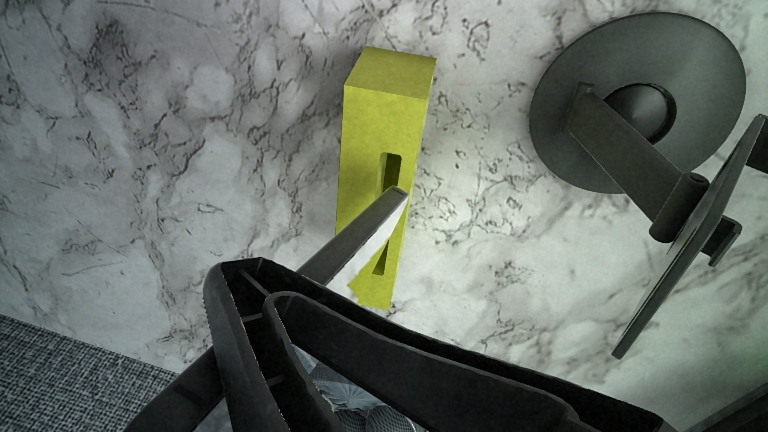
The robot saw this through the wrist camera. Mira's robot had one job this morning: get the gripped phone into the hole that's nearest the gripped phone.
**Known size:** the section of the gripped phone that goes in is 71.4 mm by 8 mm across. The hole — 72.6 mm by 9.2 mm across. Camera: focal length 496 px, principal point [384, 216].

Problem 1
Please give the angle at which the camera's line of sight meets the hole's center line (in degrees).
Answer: 41
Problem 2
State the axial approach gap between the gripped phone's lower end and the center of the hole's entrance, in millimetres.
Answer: 23.9
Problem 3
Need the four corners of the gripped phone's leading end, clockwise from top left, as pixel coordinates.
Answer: [391, 191], [408, 200], [352, 311], [337, 302]
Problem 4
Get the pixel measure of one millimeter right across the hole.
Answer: 2.2
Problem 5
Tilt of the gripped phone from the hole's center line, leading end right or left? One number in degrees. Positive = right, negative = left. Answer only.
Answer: 12
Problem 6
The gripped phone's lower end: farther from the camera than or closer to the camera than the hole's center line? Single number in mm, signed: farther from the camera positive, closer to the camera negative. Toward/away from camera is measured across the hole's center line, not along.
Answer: -0.6
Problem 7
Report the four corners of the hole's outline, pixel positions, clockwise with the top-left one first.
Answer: [380, 151], [402, 155], [383, 276], [365, 272]
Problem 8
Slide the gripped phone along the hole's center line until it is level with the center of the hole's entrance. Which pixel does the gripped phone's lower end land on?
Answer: [381, 218]
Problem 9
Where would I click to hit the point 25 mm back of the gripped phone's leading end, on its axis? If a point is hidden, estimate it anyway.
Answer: [350, 279]
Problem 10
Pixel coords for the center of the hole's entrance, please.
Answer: [382, 220]
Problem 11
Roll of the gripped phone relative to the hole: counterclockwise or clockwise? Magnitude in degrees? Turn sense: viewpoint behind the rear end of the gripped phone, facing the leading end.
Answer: 14 degrees clockwise
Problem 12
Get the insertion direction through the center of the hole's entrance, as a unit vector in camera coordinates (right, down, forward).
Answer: [0.17, -0.62, 0.76]
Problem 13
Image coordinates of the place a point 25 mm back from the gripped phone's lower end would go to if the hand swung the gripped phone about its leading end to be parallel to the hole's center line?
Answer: [358, 299]
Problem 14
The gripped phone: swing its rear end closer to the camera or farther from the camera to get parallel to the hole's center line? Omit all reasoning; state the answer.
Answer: farther
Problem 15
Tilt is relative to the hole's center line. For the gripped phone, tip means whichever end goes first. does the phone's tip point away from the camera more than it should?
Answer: yes
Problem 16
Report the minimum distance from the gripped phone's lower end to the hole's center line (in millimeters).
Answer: 0.8
